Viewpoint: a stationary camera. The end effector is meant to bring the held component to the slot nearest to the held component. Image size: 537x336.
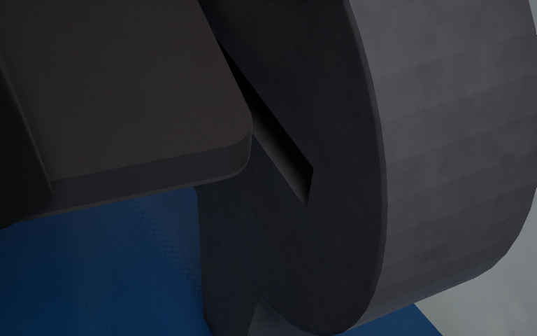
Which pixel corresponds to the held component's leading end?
(214, 54)

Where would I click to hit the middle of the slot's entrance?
(238, 91)

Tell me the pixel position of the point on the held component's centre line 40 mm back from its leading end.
(60, 79)

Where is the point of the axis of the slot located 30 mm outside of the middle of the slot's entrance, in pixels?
(137, 120)

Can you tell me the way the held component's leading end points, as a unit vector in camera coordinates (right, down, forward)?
[0.94, -0.19, 0.28]

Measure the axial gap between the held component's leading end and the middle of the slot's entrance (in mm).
7.8 mm

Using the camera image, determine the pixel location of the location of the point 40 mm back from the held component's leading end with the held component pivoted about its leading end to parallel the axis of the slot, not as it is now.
(66, 92)

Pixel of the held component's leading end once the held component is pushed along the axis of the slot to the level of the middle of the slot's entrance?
(241, 47)

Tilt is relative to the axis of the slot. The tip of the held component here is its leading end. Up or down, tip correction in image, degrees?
Up 5°

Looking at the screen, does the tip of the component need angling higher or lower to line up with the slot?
Higher

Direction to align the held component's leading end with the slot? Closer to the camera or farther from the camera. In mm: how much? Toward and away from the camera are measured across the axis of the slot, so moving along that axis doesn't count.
Farther, 9.8 mm

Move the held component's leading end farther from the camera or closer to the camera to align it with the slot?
Farther

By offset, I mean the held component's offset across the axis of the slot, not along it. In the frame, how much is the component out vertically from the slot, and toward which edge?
11.3 mm, toward the top edge

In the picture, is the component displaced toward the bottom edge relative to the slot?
No

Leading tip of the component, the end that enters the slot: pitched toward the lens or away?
Toward the lens

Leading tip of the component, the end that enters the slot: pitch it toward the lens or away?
Away
